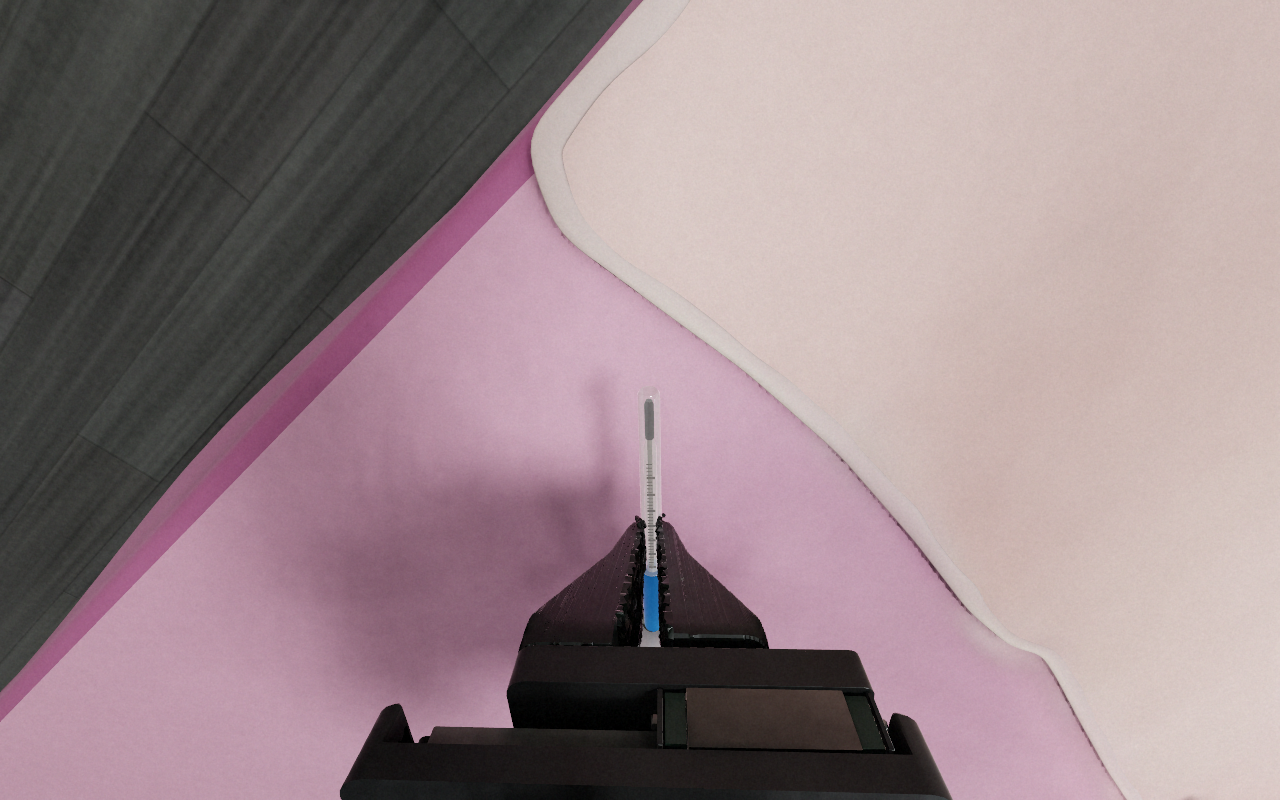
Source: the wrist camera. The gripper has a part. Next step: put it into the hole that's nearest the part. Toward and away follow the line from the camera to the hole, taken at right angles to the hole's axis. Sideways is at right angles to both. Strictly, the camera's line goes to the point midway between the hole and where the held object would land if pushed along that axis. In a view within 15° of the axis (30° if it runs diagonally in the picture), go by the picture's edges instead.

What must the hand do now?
Swing the part's back end 14.2 degrees right and 3.5 degrees to the near side, pivoting on its leading end. Shift the part 1.0 mm left and 1.3 mm to the far side. Then slide it straight in.
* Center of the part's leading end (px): [653, 624]
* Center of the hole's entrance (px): [652, 621]
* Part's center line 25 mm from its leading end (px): [652, 591]
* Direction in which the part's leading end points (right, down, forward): [0.03, 0.82, 0.58]
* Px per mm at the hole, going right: 2.3
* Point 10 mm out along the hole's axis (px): [656, 612]
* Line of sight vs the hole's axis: 23.6 degrees
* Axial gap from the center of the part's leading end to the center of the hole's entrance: 1.2 mm
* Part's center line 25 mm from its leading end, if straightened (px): [664, 600]
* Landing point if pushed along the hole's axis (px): [652, 625]
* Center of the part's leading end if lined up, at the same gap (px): [652, 620]
